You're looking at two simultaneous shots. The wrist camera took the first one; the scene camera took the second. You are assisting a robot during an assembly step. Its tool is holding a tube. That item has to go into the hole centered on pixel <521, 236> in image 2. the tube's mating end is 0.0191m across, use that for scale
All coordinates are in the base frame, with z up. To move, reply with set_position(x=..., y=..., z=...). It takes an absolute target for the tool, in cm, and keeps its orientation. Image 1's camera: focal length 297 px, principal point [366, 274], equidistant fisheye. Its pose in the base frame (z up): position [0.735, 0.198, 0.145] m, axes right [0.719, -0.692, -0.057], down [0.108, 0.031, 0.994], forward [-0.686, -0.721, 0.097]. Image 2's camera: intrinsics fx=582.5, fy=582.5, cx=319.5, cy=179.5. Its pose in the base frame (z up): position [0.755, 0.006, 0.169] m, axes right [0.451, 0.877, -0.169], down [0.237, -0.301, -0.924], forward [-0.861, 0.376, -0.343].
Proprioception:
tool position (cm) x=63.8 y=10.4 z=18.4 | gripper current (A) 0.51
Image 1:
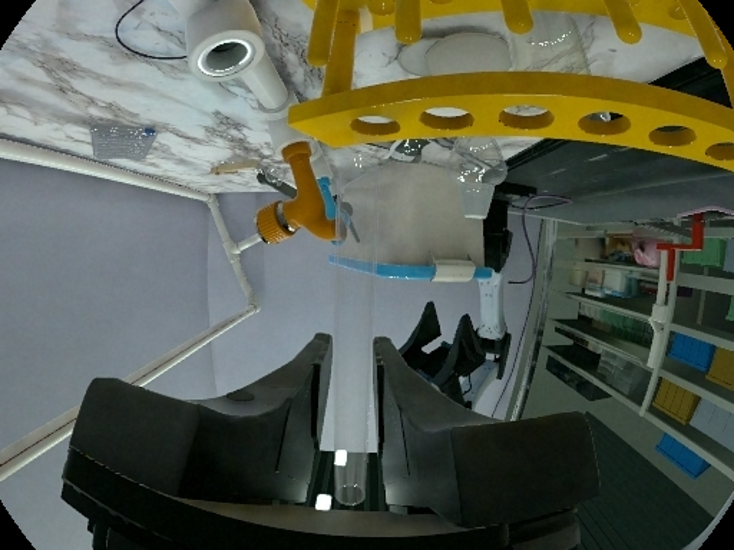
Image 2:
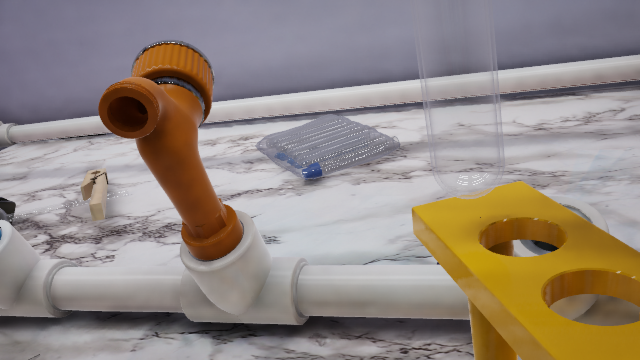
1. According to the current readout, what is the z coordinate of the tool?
18.4 cm
